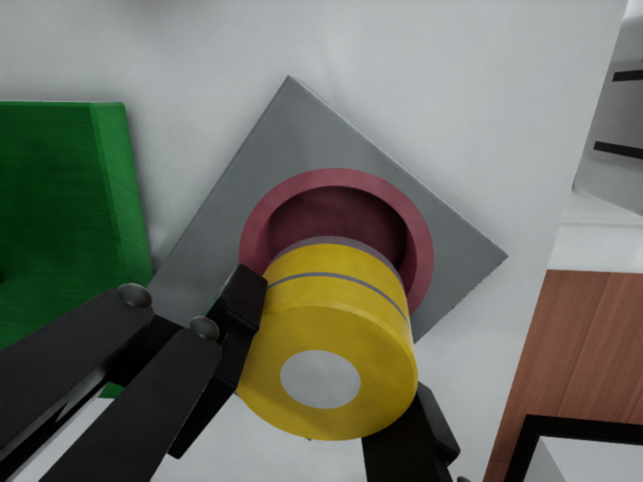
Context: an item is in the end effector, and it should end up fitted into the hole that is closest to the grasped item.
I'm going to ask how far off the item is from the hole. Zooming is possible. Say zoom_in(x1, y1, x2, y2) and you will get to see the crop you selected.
zoom_in(160, 140, 470, 450)
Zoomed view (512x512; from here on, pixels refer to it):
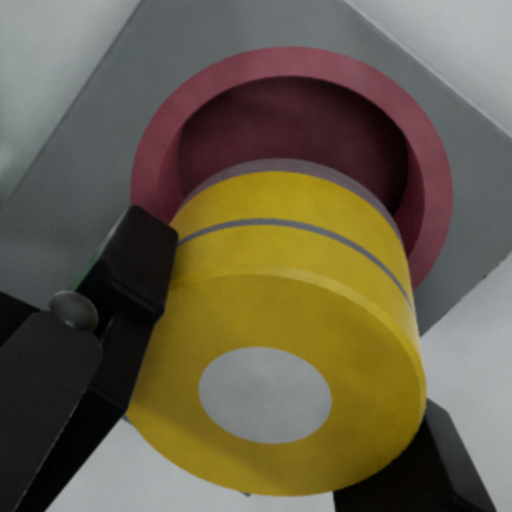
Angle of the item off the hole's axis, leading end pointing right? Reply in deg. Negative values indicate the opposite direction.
3
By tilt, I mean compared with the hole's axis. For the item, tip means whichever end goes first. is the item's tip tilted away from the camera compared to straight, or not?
no
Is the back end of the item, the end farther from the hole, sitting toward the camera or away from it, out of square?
Away from it
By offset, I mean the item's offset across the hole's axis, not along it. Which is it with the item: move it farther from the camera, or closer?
Move it closer to the camera, 9 mm.
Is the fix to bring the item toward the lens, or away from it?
Toward the lens, 9 mm.
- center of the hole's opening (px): (289, 207)
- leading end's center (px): (284, 263)
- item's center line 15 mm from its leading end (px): (274, 328)
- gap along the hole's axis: 2 mm
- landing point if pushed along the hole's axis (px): (284, 256)
